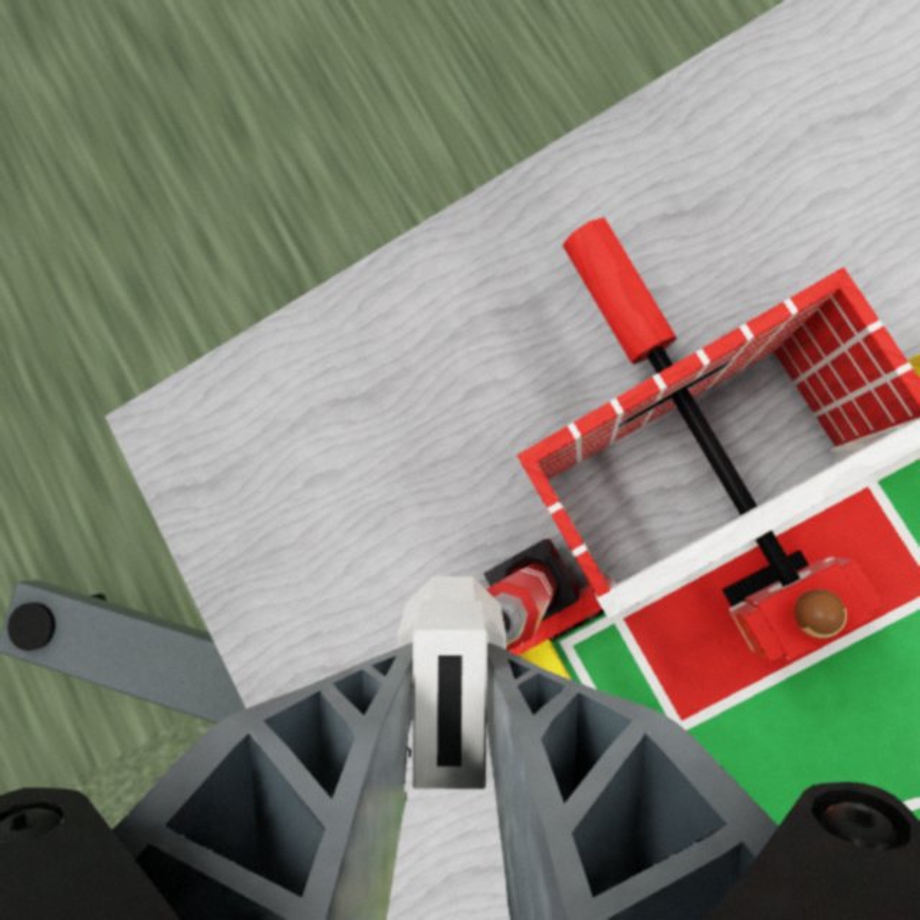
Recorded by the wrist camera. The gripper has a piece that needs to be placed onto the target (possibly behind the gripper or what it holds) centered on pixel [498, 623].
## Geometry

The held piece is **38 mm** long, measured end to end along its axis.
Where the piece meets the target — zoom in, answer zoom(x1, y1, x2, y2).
zoom(370, 500, 590, 720)
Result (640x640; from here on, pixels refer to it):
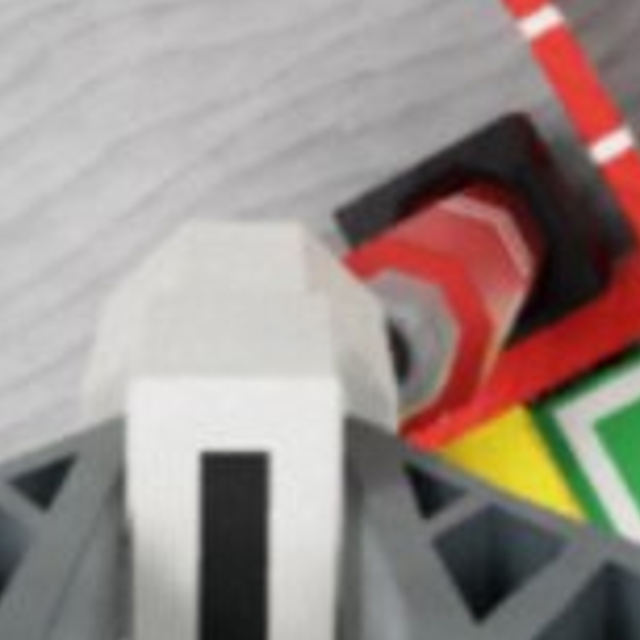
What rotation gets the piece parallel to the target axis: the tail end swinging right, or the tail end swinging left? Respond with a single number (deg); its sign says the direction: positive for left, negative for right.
9
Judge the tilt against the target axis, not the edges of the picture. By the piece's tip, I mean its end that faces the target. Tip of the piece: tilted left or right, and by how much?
Left by 9°
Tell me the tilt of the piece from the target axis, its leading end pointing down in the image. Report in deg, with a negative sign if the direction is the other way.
-10
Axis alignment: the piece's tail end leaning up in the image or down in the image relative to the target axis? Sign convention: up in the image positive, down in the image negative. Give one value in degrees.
-10
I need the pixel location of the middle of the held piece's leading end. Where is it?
(242, 356)
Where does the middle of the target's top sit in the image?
(374, 357)
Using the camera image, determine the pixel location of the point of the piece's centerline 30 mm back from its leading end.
(236, 544)
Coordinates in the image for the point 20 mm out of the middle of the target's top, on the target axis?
(332, 401)
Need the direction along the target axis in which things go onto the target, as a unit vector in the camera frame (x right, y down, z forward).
[0.15, 0.09, 0.98]
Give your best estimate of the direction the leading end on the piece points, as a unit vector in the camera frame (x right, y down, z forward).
[0.00, -0.08, 1.00]
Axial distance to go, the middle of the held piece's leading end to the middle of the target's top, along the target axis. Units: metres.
Unclear from nearly end-on: probably 0.0000 to 0.0070 m. A side view would settle it.
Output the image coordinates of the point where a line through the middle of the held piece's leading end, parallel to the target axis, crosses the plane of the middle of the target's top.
(247, 353)
